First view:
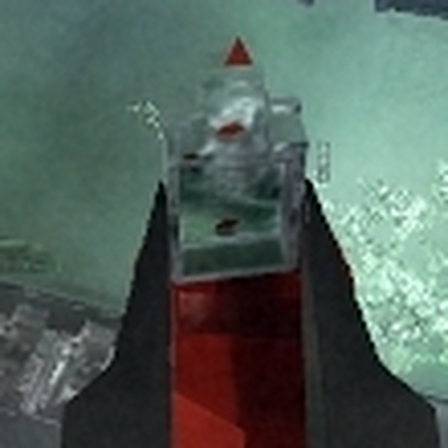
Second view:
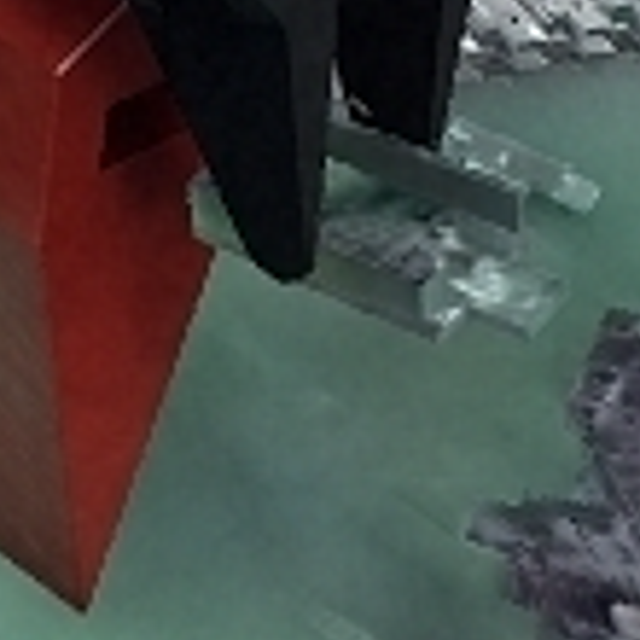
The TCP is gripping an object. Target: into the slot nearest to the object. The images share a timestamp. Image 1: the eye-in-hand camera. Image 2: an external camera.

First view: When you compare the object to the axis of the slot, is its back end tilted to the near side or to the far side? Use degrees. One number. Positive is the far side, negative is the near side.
-10.1
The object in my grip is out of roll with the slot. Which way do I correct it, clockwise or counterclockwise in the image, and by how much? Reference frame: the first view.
Clockwise, by 10.3°.
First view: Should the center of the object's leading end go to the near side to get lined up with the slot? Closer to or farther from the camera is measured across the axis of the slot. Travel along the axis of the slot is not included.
Yes
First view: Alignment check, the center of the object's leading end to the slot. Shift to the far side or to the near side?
Near side
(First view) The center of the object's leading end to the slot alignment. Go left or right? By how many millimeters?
2 mm right
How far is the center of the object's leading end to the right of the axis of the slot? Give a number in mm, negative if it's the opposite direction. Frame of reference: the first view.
-2
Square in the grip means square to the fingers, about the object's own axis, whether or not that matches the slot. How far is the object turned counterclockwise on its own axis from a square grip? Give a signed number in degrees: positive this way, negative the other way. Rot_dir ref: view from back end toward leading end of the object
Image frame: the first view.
+7.3
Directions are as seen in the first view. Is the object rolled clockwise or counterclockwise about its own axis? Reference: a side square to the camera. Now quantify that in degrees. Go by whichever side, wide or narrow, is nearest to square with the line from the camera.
11.5° counterclockwise
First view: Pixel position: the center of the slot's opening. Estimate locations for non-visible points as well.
[243, 315]
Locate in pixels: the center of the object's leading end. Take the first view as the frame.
[229, 259]
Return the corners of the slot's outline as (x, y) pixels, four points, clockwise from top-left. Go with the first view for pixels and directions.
[179, 292], [308, 299], [311, 339], [176, 332]
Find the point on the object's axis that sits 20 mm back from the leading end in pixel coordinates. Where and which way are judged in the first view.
[232, 174]
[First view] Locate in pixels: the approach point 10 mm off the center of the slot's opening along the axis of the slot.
[245, 268]
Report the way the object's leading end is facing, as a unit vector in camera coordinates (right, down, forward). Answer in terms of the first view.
[0.05, 0.76, 0.65]
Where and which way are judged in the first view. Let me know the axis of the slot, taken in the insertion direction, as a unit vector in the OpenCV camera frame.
[0.03, 0.86, 0.51]
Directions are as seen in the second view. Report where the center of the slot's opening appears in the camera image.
[169, 109]
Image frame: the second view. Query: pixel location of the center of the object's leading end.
[243, 165]
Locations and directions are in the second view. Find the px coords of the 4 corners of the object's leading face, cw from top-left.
[183, 184], [295, 98], [298, 148], [189, 235]
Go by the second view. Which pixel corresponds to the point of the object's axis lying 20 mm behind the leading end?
[399, 230]
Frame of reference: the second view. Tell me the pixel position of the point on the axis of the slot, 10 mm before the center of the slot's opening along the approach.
[242, 154]
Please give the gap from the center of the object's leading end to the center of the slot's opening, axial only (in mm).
9
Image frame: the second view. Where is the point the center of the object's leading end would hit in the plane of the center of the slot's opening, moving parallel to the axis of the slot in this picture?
[179, 125]
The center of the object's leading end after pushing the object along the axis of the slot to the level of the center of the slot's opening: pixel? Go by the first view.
[228, 300]
